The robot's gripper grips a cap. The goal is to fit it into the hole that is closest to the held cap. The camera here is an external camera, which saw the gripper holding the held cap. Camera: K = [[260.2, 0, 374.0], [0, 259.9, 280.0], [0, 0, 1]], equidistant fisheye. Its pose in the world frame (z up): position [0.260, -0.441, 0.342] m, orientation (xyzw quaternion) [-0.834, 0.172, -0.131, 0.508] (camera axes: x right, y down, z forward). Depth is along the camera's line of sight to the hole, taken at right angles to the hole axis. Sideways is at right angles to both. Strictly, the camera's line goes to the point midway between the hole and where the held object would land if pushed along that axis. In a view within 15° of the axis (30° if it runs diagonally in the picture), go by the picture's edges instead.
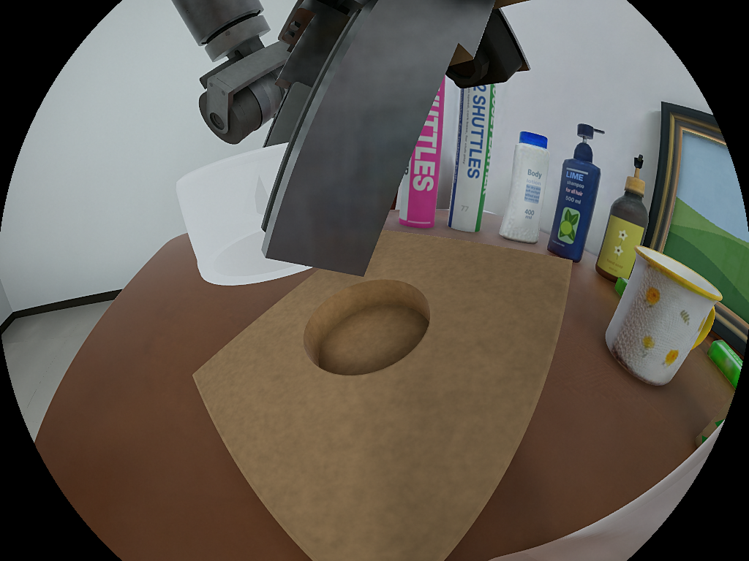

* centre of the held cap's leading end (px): (281, 240)
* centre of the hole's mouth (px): (363, 319)
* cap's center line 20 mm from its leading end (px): (263, 155)
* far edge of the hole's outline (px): (345, 288)
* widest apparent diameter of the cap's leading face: 174 px
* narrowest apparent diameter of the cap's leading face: 53 px
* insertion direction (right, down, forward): [0.26, 0.79, 0.55]
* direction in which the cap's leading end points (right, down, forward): [0.11, 0.87, 0.48]
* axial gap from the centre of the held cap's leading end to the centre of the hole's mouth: 34.1 mm
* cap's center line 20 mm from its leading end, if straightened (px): (247, 161)
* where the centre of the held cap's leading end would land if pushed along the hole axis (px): (332, 339)
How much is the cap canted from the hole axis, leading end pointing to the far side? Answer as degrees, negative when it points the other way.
-2
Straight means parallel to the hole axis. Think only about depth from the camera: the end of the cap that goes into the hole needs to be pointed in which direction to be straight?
Away from the camera
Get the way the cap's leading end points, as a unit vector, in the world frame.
[0.16, -0.03, -0.99]
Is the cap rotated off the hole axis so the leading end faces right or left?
left
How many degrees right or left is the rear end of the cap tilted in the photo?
10° right.
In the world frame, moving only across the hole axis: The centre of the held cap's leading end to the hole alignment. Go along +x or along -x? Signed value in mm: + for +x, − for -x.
10.7
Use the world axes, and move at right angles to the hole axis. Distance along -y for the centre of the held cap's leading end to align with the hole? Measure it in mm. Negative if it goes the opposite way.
-1.5
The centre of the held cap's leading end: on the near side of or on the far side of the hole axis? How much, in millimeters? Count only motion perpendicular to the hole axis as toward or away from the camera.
near side, 2.2 mm
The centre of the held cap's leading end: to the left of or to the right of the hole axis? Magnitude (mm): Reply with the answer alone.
left, 11.2 mm
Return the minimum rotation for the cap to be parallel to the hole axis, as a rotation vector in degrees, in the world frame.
[1, -10, 1]
